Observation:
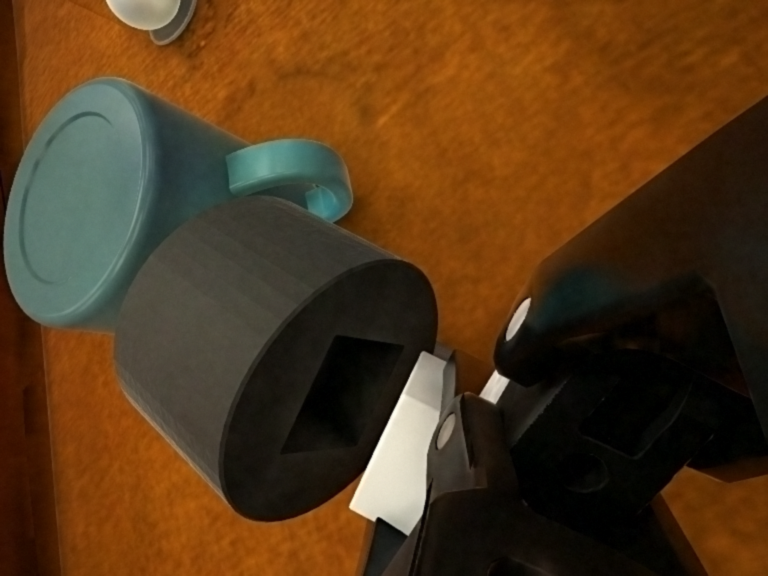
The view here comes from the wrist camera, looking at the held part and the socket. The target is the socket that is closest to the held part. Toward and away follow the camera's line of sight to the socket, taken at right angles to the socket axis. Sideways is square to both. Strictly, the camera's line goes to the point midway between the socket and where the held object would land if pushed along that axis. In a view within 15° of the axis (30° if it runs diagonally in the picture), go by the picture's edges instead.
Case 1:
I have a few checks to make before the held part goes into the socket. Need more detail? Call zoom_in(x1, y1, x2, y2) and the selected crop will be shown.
zoom_in(220, 286, 510, 576)
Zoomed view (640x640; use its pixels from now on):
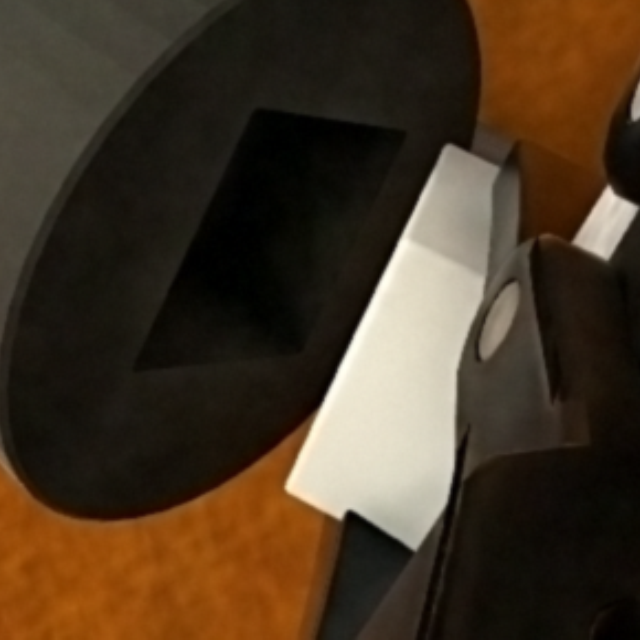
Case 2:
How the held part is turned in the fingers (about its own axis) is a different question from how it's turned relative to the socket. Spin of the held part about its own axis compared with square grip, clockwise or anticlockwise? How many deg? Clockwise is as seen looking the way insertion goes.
Anticlockwise, 3 deg
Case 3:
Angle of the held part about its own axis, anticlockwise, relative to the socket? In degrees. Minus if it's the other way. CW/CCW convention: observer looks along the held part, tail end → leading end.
+10
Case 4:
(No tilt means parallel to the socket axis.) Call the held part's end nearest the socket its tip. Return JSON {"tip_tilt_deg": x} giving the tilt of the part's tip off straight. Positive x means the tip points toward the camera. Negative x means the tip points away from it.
{"tip_tilt_deg": 26}
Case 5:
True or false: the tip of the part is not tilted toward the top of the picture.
True
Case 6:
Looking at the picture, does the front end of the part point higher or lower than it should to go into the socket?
lower
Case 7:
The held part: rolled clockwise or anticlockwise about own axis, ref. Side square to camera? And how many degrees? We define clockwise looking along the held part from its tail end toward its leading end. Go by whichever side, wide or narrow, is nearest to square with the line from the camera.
Anticlockwise, 27 deg
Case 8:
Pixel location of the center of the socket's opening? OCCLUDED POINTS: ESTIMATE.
(280, 242)
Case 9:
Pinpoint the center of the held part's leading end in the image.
(370, 303)
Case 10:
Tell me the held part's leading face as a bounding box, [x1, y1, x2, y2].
[281, 140, 447, 493]
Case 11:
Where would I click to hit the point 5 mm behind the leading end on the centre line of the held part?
(423, 329)
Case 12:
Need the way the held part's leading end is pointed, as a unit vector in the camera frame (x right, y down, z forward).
[-0.90, -0.43, 0.10]
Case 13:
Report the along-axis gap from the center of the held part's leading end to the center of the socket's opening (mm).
11.0 mm
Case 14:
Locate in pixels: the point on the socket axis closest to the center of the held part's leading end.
(369, 307)
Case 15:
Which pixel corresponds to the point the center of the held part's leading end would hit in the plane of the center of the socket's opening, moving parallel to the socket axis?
(281, 238)
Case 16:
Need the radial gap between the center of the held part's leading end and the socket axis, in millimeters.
0.4 mm
